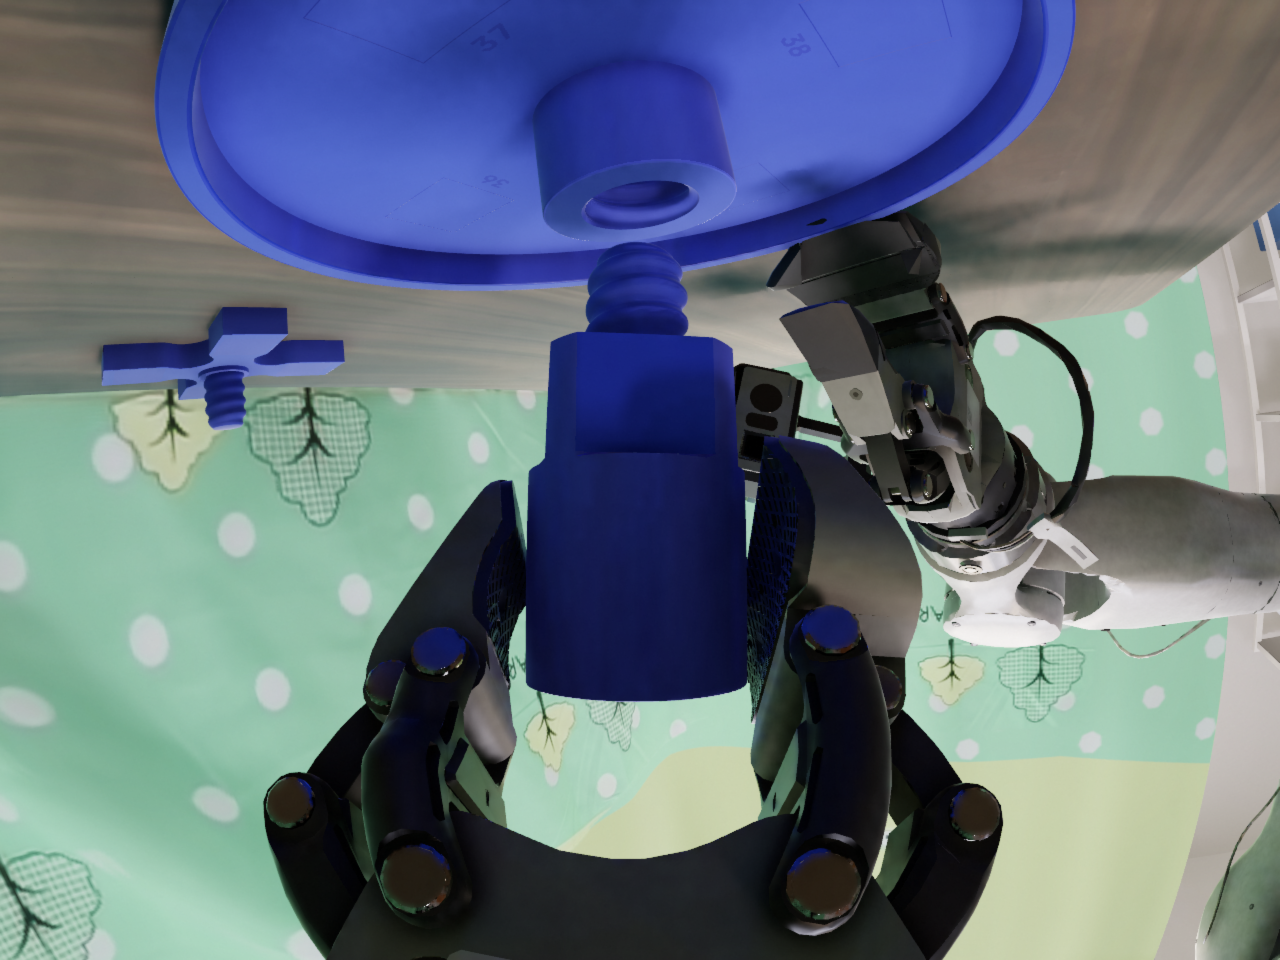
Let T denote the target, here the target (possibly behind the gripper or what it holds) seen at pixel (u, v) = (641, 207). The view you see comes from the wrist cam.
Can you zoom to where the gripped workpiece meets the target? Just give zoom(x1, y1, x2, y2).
zoom(330, 20, 930, 620)
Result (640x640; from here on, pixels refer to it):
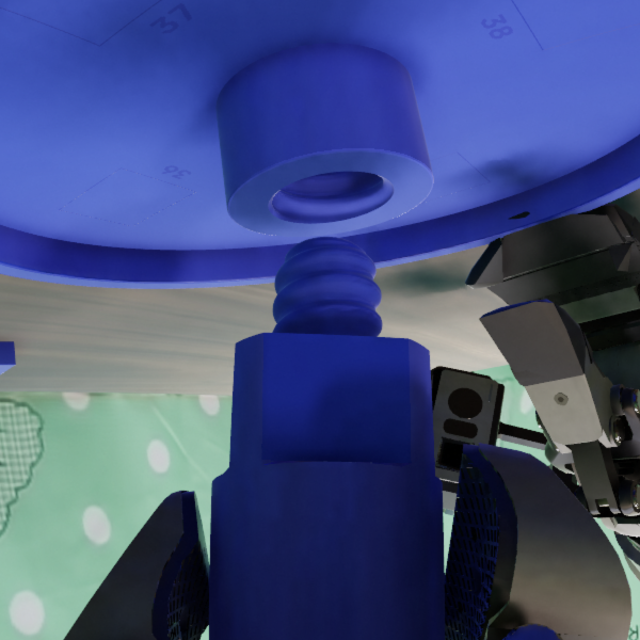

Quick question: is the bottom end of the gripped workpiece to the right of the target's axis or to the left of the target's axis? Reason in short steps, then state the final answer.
Leading end at (327, 256), target at (332, 199)
Gap along the axis ≈ 11.4 mm
Pushed straight in, it lands at (319, 208)
Its miss has a component of 14.0 px to the left
Scale that way ≈ 4.73 px/mm
Offset = 14.0 / 4.73 = 3.0 mm
So: left

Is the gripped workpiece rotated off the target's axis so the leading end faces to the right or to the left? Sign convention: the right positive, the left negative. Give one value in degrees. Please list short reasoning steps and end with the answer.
Leading end at (327, 256)
50 mm back along its center line: (326, 490)
If it were straight, that would be at (362, 492)
The difference has a component of 32.9 px to the left
At about 5.11 px/mm, that's 32.9 / 5.11 = 6.4 mm
Its back end leans asin(6.4 / 50) = 7° that way, so its leading end points to the right
So: 7

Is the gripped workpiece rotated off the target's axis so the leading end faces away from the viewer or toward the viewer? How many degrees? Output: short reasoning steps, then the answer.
If it were straight, the gripped workpiece would be seen about 71° from end-on
It's seen about 59° from end-on
Its back end leans 71 - 59 = 12° toward the viewer, so its leading end points away from the viewer
So: away, 12 deg

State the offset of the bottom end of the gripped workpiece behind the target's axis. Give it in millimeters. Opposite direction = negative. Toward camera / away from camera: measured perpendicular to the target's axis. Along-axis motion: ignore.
3.5

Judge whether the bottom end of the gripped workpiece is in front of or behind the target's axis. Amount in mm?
behind, 3.5 mm

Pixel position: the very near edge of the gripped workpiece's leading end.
(324, 234)

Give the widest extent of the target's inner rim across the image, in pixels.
123 px

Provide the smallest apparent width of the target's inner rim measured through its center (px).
48 px

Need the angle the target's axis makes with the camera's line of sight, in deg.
67 deg

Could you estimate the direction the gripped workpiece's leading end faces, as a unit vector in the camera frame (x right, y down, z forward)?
[0.00, -0.98, 0.18]

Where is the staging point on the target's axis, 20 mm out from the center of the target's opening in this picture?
(346, 288)

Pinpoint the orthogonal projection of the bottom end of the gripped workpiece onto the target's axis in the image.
(340, 249)
